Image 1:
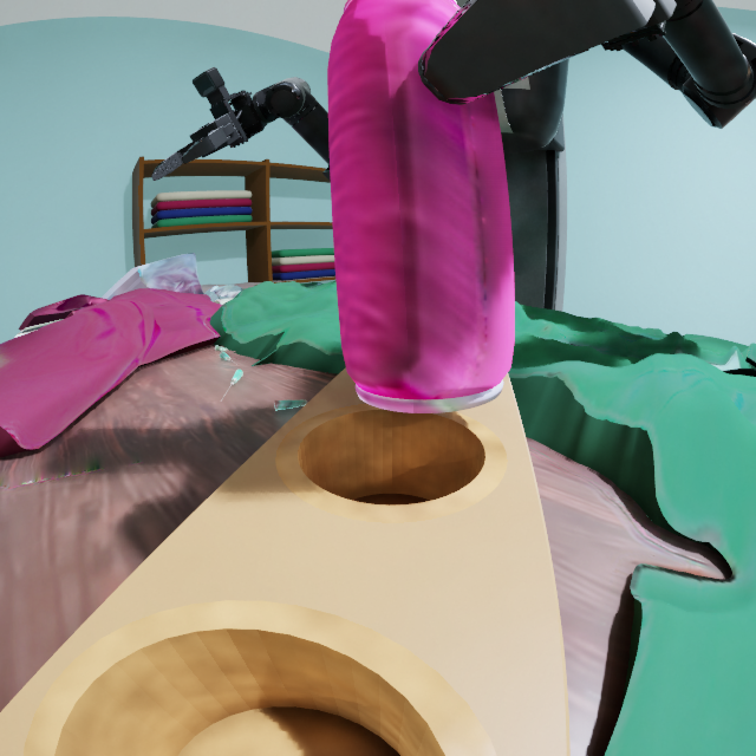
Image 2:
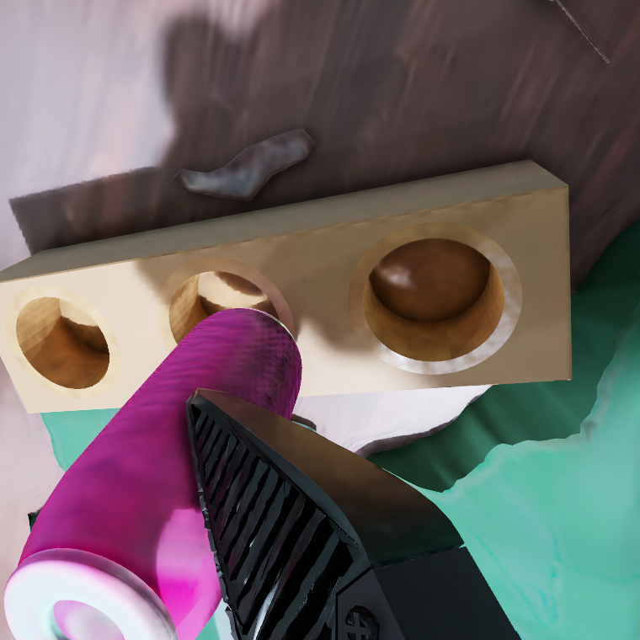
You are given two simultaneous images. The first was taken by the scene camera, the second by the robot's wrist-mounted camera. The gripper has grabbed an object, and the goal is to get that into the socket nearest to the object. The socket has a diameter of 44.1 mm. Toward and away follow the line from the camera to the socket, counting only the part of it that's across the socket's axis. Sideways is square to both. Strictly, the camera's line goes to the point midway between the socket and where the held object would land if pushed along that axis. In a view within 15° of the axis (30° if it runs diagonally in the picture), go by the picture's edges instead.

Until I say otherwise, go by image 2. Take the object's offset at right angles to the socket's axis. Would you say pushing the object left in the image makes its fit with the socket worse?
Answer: No

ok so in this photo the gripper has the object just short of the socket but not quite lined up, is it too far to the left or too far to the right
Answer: too far to the right

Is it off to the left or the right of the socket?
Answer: right

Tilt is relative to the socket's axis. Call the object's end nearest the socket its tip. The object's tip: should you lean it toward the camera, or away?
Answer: toward

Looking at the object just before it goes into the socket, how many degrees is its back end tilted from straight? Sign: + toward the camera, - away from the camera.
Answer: +5°

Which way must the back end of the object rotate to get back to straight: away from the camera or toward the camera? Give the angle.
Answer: Away from the camera, 5°
